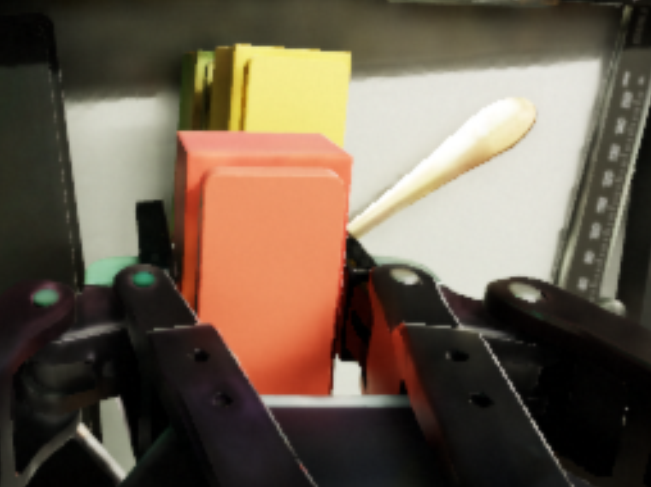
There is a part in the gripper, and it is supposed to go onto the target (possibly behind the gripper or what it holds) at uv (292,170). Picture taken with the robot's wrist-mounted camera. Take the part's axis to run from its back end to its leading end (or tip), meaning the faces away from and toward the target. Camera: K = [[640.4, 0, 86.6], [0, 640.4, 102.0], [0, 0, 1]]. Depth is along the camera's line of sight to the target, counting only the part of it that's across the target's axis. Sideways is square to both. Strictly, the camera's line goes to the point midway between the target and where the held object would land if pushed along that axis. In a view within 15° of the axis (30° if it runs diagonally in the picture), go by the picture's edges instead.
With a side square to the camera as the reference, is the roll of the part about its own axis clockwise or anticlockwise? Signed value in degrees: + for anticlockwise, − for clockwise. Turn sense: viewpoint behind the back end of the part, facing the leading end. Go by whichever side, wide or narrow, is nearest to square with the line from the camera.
-26
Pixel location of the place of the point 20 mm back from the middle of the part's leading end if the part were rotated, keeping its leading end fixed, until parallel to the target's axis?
(274,294)
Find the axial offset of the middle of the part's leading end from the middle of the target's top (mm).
16.8 mm
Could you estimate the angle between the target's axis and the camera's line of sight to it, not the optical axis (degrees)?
24°
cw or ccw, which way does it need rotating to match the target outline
cw
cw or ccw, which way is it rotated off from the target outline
ccw
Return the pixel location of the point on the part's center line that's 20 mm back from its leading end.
(261,308)
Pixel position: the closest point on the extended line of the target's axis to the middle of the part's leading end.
(321,181)
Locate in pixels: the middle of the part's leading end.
(241,265)
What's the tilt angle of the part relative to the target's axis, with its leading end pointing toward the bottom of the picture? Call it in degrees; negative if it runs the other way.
-11
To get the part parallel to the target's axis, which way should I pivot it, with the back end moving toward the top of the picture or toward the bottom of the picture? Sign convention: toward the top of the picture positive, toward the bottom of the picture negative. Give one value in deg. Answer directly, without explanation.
11
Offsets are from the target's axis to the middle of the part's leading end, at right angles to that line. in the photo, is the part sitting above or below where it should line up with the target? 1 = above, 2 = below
2
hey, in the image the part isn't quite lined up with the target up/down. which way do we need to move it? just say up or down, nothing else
up
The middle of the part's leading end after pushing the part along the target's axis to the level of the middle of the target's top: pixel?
(220,245)
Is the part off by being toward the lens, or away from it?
Toward the lens, 6.4 mm.
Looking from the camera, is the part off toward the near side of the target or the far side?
Near side
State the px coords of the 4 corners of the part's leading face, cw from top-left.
(176,130), (321,132), (301,390), (167,386)
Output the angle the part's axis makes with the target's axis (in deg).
11°
